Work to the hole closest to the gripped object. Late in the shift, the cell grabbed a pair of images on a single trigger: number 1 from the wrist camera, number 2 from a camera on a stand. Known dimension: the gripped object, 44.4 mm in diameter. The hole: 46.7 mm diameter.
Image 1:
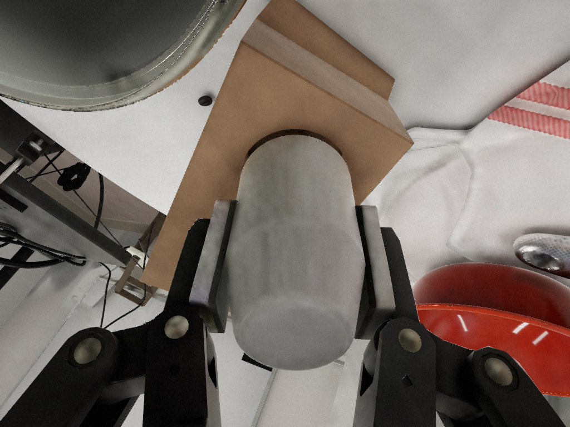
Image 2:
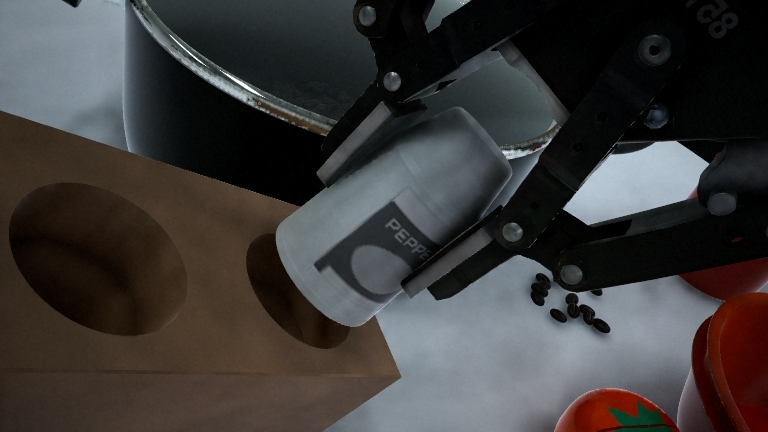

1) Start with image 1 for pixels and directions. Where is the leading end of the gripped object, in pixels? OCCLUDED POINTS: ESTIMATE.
(295, 187)
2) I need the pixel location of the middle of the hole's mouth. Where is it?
(294, 180)
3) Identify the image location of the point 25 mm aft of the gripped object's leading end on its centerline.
(294, 222)
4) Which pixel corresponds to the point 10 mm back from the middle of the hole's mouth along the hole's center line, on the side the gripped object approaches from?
(294, 193)
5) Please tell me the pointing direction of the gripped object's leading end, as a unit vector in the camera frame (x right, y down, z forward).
[0.03, -0.55, 0.83]
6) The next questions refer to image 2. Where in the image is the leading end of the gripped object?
(324, 271)
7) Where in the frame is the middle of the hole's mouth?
(301, 288)
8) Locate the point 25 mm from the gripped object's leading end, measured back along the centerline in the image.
(377, 228)
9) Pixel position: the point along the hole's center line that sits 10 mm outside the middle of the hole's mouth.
(320, 272)
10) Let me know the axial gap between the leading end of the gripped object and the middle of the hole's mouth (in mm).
9.6
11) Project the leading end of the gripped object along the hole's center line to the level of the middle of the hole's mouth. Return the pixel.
(305, 287)
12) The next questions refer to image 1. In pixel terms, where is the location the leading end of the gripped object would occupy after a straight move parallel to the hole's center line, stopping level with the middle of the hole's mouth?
(295, 174)
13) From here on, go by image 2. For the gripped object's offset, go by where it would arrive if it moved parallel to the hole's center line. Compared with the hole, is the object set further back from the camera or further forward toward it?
Further back
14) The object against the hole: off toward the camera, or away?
away
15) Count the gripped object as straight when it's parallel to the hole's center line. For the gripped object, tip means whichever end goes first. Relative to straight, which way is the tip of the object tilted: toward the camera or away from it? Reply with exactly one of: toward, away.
toward
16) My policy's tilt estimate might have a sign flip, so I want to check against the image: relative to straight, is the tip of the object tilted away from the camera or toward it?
The tip is tilted toward the camera.
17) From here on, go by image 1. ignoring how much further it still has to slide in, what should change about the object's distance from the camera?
make it farther
